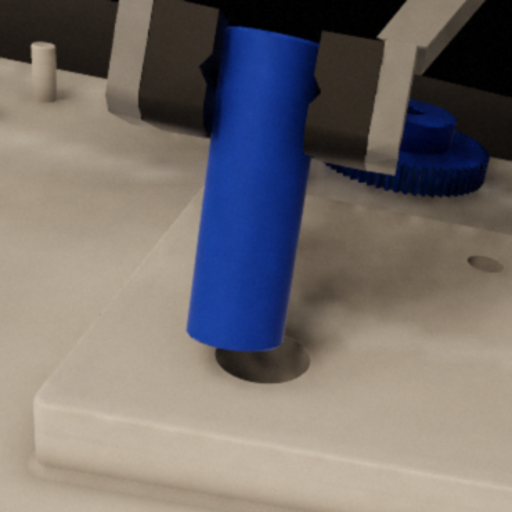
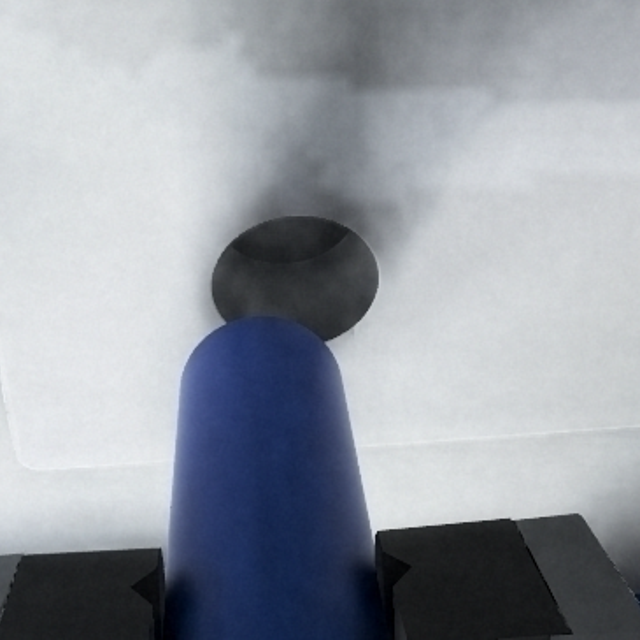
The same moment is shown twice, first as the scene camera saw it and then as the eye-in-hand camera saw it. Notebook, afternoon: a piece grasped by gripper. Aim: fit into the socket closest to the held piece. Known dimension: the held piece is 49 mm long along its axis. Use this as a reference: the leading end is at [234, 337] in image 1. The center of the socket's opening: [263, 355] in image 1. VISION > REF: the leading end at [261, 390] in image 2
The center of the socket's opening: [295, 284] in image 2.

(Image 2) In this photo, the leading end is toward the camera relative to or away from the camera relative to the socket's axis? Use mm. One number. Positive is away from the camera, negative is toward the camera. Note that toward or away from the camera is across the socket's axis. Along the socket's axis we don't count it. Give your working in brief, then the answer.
Image 2: leading end at [261, 390], socket at [295, 284]
Image 1: leading end at [234, 337], socket at [263, 355]
Let g be the gap along the axis, d the offset away from image 2's camera, and s the offset to the right in image 2
s ≈ -4.4 mm
In image 2 it looks 9.7 mm out along the axis: 0.65 g + 0.76 d + 0.02 s = 9.7
In image 1 it looks 2.5 mm out along the axis: 0.83 g - 0.55 d - 0.05 s = 2.5
Solving: g = 7.2 mm, d = 6.7 mm
Answer: 6.7
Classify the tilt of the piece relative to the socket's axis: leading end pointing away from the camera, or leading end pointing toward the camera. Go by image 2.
Away
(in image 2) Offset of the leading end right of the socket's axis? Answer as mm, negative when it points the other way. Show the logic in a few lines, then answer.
Leading end at [261, 390], socket at [295, 284]
Gap along the axis ≈ 7.1 mm
Pushed straight in, it lands at [257, 339]
Its miss has a component of 43.3 px left
Scale that way ≈ 9.74 px/mm
Offset = 43.3 / 9.74 = 4.4 mm
Answer: -4.4
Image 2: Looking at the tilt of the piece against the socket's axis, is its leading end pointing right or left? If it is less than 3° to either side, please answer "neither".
neither
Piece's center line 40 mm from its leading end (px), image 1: [268, 97]
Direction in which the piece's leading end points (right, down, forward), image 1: [-0.18, 0.96, 0.20]
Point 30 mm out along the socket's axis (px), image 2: [326, 535]
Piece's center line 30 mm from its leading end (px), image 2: [272, 592]
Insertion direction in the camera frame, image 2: [-0.05, -0.45, 0.89]
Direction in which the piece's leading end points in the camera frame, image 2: [-0.03, -0.18, 0.98]
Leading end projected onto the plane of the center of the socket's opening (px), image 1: [231, 372]
